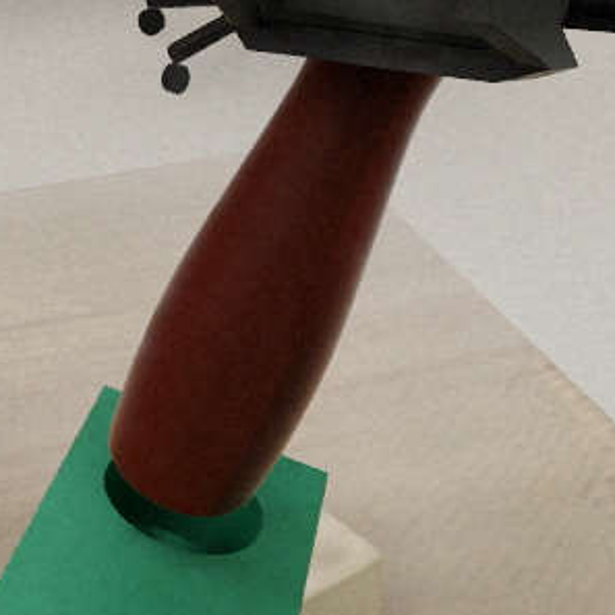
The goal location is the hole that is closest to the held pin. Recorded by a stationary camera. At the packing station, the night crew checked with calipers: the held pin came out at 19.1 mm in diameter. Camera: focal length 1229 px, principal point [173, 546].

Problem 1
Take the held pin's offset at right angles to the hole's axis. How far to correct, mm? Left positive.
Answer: -1.9 mm
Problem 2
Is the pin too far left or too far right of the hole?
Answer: left
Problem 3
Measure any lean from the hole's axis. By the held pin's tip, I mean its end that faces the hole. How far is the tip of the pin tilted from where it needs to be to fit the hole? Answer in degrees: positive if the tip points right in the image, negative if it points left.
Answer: -4°
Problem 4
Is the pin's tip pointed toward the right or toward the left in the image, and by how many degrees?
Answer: Toward the left, 4°
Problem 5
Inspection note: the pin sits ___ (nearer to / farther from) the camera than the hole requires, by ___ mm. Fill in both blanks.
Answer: Nearer to, 3.3 mm
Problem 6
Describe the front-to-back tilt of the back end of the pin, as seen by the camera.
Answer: Leaning toward the camera
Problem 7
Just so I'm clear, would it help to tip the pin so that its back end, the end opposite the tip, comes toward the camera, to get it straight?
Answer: No
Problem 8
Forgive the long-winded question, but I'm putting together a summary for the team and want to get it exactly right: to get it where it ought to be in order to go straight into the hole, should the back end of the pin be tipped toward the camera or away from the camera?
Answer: Away
